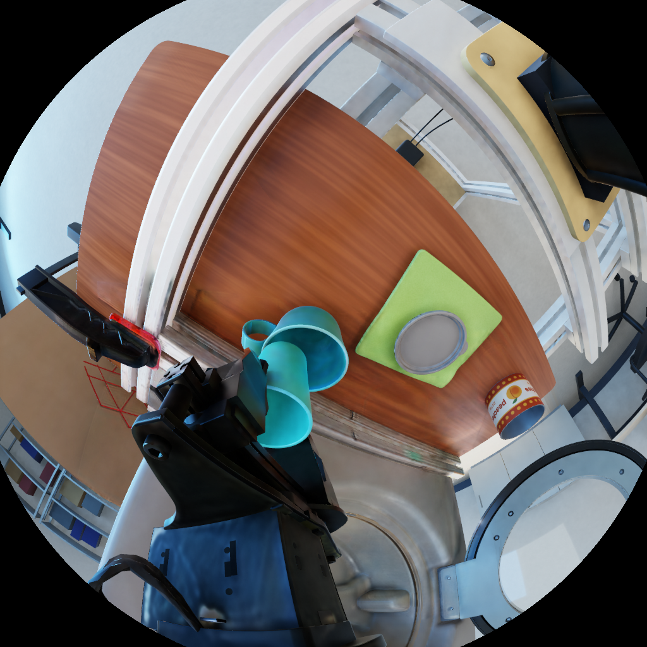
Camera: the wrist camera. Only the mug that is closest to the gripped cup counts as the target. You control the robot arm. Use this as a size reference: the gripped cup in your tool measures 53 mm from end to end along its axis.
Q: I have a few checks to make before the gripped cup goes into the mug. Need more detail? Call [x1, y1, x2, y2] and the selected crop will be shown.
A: [170, 290, 370, 490]
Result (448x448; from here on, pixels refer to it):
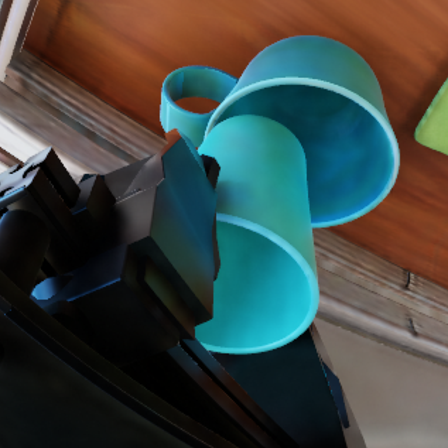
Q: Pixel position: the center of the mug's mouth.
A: [300, 163]
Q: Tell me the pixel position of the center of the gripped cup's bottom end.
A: [253, 160]
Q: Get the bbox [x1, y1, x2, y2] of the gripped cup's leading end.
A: [203, 113, 306, 202]
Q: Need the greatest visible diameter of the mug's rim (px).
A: 185
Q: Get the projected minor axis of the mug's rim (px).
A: 138
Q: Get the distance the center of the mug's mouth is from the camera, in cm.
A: 16.0 cm
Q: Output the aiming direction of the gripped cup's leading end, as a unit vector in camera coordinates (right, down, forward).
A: [0.01, -0.38, 0.92]
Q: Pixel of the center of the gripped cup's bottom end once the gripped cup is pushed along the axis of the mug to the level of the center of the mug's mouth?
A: [256, 150]
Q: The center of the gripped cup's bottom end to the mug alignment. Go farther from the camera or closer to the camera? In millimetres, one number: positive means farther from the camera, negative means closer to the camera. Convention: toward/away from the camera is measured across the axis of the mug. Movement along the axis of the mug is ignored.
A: +1
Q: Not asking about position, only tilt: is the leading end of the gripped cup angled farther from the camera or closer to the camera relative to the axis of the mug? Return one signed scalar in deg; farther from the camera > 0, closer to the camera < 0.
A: +9.6
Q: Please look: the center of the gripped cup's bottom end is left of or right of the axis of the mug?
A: left
